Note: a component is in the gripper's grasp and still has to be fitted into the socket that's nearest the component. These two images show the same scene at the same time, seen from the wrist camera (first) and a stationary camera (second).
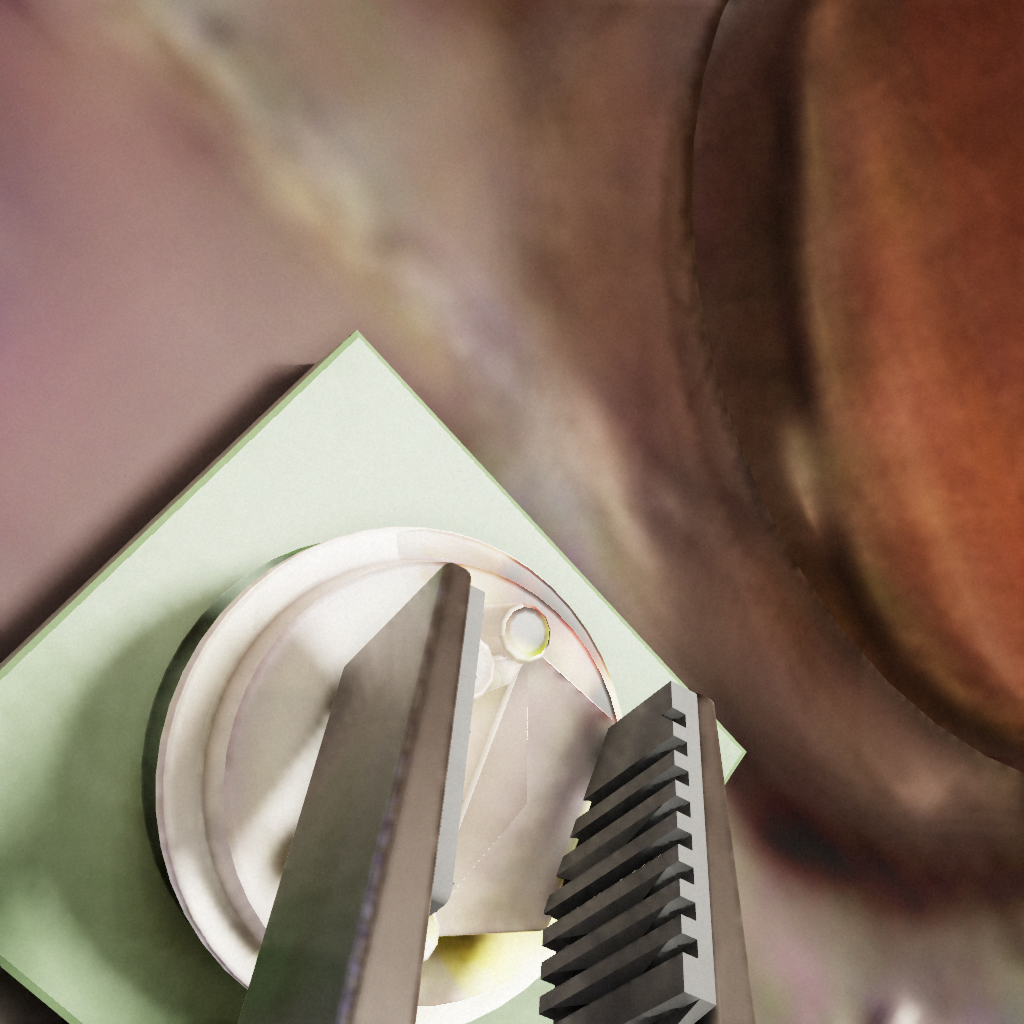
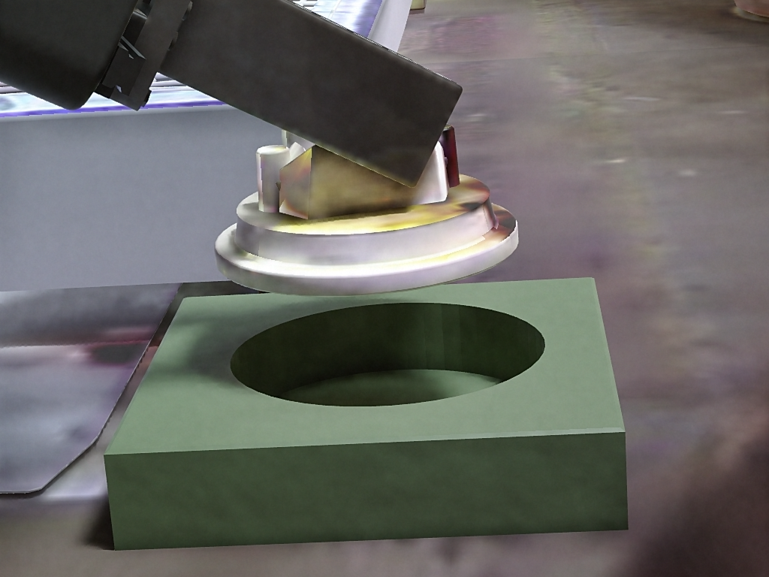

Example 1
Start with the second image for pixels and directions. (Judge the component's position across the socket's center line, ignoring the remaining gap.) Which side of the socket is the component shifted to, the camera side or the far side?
The far side, 3.0 mm.

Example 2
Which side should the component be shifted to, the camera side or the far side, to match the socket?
The camera side, 3.0 mm.

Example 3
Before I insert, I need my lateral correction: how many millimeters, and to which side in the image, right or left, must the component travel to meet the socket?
2.9 mm, right

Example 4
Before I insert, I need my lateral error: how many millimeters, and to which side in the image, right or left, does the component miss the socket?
2.9 mm, left

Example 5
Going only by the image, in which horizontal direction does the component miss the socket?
Leftward
